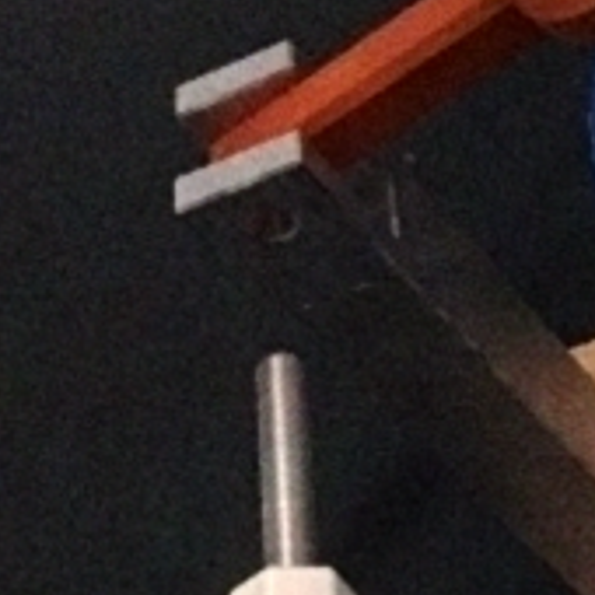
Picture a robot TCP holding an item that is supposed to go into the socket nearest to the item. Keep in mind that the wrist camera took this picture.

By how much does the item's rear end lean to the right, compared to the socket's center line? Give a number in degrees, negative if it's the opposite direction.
1
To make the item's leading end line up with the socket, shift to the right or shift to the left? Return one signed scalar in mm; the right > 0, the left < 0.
-0.3
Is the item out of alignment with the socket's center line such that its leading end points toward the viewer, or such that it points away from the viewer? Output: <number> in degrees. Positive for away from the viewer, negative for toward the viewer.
-1
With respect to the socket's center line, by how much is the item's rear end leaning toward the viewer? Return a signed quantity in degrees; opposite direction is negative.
-1
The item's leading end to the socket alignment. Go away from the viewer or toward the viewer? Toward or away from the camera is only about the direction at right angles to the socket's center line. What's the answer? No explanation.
away
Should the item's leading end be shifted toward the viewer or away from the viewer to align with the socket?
away
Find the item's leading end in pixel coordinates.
x=280, y=362
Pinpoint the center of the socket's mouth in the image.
x=273, y=224
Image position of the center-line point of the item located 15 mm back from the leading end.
x=286, y=477
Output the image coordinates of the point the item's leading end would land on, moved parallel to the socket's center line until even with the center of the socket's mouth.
x=273, y=191
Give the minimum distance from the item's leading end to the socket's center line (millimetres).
7.5
